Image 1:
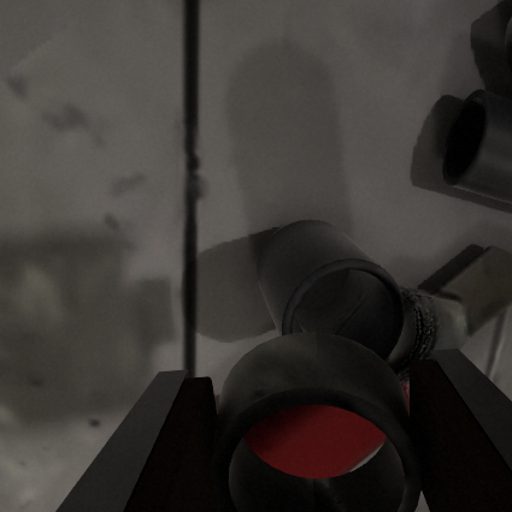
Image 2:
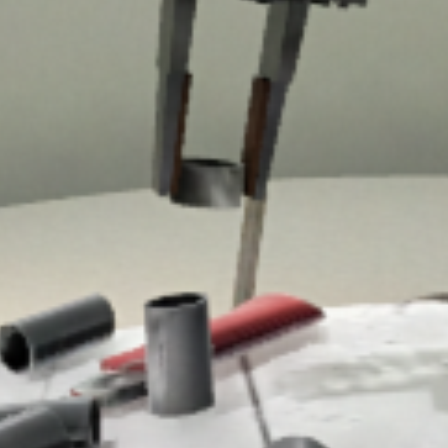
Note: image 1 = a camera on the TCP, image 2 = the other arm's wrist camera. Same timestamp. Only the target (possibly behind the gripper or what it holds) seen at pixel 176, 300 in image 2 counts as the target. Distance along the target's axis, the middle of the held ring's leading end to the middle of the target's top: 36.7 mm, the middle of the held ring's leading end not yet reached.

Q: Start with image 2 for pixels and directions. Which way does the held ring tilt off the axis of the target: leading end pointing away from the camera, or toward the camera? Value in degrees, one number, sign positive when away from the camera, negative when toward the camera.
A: -3
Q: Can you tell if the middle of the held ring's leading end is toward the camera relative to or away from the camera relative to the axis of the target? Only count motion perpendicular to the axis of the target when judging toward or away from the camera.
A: away
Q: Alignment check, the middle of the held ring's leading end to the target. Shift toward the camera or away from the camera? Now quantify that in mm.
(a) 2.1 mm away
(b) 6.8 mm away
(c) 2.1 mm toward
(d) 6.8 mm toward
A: c
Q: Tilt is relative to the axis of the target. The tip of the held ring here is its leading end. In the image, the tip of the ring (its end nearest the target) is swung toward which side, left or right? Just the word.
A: left
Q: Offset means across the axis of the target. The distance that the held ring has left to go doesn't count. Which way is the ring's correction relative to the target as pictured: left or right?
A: Left
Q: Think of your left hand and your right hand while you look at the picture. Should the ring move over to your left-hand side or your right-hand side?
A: It should move over to the left-hand side.
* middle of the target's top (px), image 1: x=344, y=323
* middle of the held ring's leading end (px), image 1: x=314, y=413
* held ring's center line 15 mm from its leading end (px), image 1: x=318, y=470
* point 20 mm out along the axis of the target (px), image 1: x=374, y=360
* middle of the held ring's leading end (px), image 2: x=205, y=205
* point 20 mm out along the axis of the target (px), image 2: x=171, y=251
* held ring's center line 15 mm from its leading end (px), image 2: x=209, y=167
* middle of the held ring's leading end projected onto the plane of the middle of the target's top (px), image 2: x=212, y=295
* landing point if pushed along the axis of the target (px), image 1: x=273, y=330
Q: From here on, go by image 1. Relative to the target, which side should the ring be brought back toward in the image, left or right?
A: Right
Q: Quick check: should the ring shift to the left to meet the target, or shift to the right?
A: It should shift to the right.
